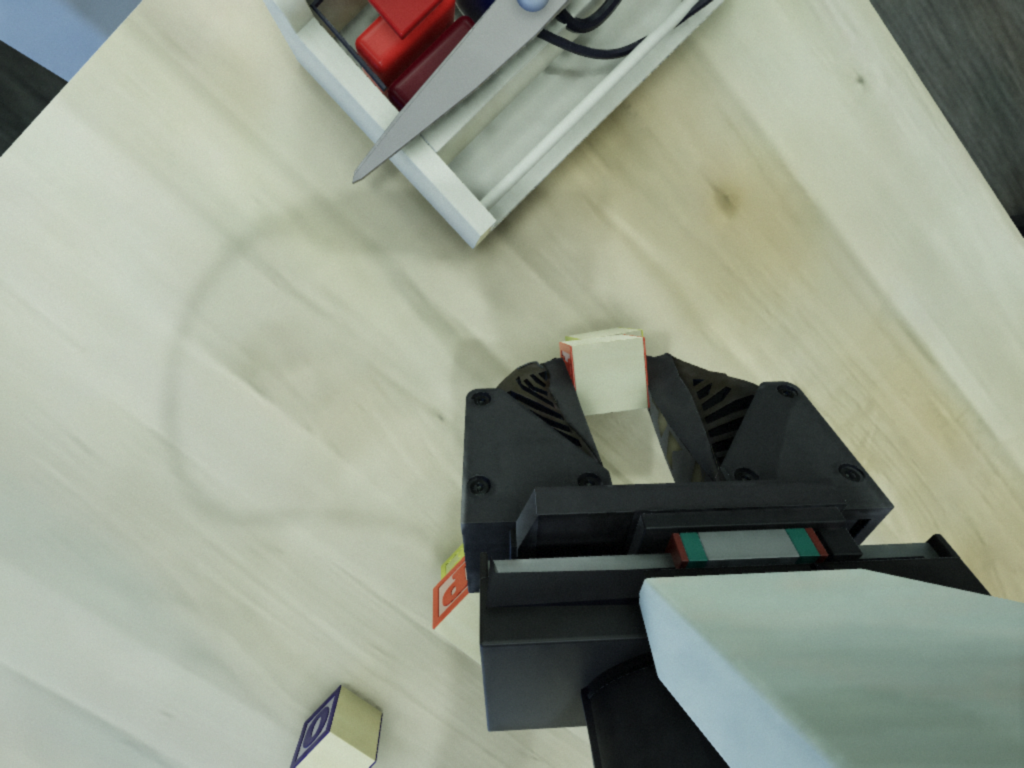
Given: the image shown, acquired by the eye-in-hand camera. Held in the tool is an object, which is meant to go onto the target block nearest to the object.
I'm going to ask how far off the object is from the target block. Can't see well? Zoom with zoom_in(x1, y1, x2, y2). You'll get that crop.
zoom_in(500, 250, 700, 450)
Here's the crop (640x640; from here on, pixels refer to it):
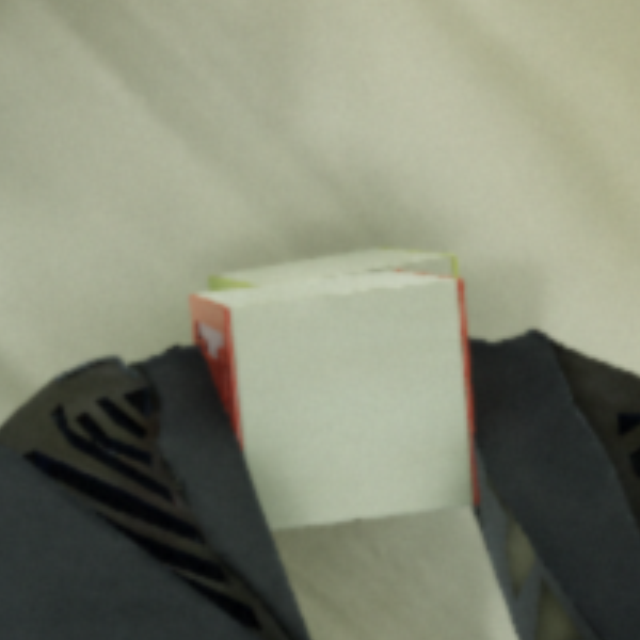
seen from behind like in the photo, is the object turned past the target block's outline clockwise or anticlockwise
clockwise
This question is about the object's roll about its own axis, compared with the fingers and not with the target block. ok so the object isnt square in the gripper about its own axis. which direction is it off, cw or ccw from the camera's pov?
ccw
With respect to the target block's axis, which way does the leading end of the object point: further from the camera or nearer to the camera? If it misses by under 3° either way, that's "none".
further
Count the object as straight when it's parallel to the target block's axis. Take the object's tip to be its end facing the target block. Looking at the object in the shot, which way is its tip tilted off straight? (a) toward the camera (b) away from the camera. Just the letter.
b
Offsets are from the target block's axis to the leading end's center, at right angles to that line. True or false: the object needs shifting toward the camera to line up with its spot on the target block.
False
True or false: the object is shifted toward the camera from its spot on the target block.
True
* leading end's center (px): x=301, y=381
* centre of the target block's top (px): x=370, y=367
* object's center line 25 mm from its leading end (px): x=345, y=403
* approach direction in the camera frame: [-0.16, -0.16, 0.98]
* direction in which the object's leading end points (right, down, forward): [-0.05, -0.14, 0.99]
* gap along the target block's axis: 3 mm
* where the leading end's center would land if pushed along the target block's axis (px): x=295, y=379
